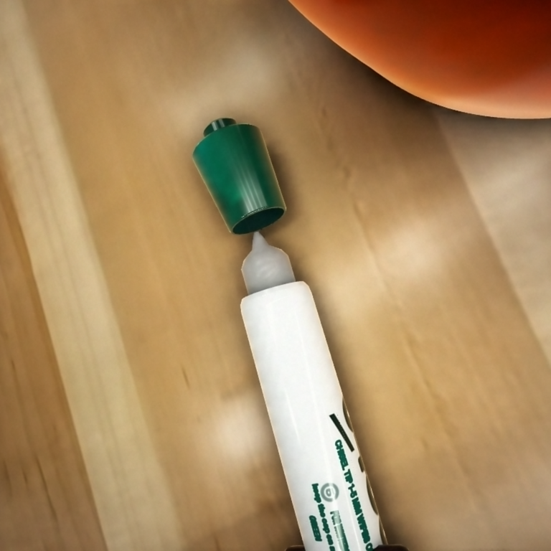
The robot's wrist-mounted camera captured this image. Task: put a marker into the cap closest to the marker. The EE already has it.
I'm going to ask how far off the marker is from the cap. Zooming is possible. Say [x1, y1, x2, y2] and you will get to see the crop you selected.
[140, 190, 390, 440]
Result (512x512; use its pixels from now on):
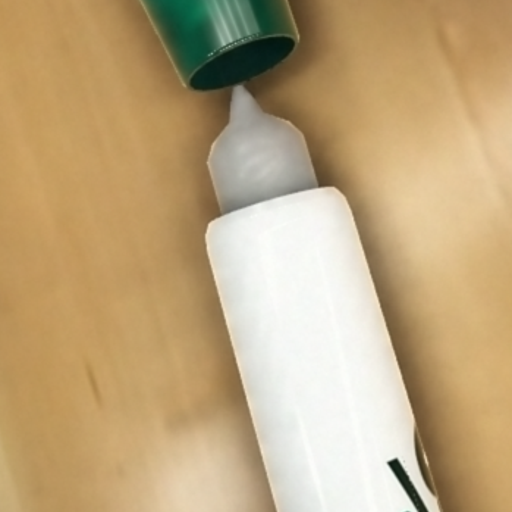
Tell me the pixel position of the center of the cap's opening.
(242,64)
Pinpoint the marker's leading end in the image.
(237,86)
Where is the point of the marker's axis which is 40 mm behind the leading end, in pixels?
(333,418)
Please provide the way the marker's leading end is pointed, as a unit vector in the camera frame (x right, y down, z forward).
[-0.28, -0.95, 0.14]
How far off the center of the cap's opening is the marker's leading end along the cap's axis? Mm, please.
3 mm
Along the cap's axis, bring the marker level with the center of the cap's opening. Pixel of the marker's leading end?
(228,64)
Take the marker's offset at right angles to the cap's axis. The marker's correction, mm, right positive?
2 mm
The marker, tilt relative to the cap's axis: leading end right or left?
right
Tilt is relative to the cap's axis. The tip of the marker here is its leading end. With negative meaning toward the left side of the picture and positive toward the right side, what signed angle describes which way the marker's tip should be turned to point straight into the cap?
-6°
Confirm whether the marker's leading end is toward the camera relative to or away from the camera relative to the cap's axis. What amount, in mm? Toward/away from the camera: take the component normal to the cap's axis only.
toward, 2 mm
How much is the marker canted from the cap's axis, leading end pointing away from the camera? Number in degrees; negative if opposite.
-2
